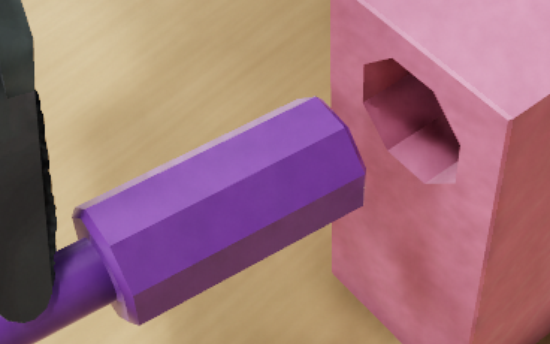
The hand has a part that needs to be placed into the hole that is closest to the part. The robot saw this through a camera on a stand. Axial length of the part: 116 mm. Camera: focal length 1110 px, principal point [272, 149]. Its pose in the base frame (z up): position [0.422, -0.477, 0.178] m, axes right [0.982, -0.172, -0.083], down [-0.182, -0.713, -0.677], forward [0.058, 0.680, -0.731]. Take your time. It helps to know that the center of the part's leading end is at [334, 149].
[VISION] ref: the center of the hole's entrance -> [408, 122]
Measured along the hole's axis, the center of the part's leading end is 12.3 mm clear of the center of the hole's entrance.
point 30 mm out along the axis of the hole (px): [255, 222]
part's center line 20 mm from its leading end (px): [222, 206]
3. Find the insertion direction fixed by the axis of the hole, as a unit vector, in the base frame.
[0.89, 0.46, 0.00]
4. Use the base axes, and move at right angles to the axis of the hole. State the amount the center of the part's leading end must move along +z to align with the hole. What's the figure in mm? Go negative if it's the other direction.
-0.4
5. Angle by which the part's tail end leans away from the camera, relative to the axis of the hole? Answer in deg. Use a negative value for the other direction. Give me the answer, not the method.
2
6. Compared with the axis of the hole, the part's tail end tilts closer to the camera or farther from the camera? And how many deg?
2° farther
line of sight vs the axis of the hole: 62°
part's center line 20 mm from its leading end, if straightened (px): [229, 216]
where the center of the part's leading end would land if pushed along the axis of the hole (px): [395, 110]
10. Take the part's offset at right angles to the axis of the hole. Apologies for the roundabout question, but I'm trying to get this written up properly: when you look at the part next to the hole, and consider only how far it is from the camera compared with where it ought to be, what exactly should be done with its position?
Move it closer to the camera
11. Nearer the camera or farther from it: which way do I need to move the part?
Nearer the camera.
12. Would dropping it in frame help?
Yes
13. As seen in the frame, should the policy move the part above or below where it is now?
Below
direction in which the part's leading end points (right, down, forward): [0.84, -0.42, 0.33]
